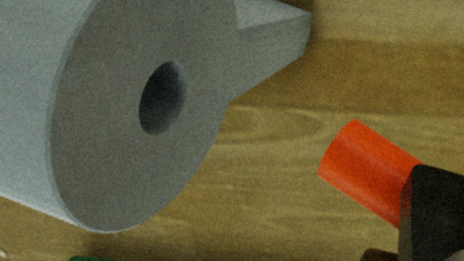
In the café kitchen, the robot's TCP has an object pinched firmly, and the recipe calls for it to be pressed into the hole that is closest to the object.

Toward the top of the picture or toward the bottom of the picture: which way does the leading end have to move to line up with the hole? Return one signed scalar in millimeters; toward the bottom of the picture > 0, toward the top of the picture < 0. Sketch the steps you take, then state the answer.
Leading end at (337, 147), hole at (164, 98)
Gap along the axis ≈ 40.2 mm
Pushed straight in, it lands at (163, 82)
Its miss has a component of 15.1 px toward the top of the picture
Scale that way ≈ 4.61 px/mm
Offset = 15.1 / 4.61 = 3.3 mm
=> +3.3
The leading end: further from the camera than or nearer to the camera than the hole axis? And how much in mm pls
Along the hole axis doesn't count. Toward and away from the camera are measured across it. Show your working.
Leading end at (337, 147), hole at (164, 98)
Gap along the axis ≈ 40.2 mm
Pushed straight in, it lands at (163, 82)
Its miss has a component of 6.5 px nearer to the camera
Scale that way ≈ 2.56 px/mm
Offset = 6.5 / 2.56 = 2.5 mm
=> 2.5 mm nearer
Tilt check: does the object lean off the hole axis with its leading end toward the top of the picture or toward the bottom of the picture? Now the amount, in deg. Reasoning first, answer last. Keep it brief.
Leading end at (337, 147)
10 mm back along its center line: (376, 173)
If it were straight, that would be at (381, 164)
The difference has a component of 10.4 px toward the bottom of the picture
At about 4.78 px/mm, that's 10.4 / 4.78 = 2.2 mm
Its tail end leans asin(2.2 / 10) = 13° that way, so its leading end points toward the top of the picture
=> 13° up
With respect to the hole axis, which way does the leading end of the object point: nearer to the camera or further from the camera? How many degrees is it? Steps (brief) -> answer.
If it were straight, the object would be seen about 77° from end-on
It's seen about 77° from end-on
Its tail end leans 77 - 77 = 0°
=> 0°
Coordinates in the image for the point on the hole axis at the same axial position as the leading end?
(334, 162)
